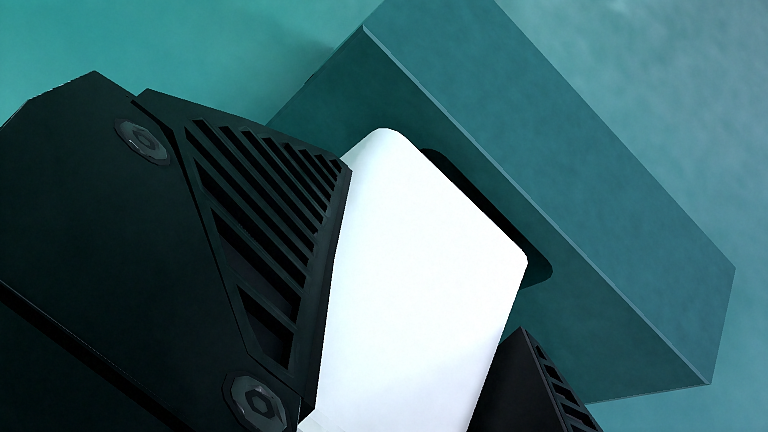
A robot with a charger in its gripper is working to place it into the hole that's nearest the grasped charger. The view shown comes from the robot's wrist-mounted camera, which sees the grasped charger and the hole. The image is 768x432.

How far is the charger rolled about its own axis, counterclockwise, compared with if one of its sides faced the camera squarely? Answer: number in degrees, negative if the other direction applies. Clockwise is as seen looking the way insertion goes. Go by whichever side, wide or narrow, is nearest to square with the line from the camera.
-21.4

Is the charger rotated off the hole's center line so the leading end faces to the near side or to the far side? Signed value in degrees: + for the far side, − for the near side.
3.7

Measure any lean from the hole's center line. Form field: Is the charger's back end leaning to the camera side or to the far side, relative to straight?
The back end leans 3.7° to the camera side.

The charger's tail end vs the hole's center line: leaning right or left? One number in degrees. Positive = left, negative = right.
-3.2

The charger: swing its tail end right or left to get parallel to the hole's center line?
left

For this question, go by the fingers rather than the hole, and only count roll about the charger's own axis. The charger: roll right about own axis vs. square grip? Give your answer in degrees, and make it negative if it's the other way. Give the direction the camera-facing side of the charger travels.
0.2

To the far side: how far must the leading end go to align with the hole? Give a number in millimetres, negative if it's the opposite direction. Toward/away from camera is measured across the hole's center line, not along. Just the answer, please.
17.7

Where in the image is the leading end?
(423, 217)

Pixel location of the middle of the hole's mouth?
(457, 230)

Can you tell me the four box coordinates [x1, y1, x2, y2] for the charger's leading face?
[315, 115, 539, 300]

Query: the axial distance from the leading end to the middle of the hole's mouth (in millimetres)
16.3 mm

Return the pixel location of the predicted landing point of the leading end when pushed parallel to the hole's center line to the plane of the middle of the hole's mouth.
(456, 165)
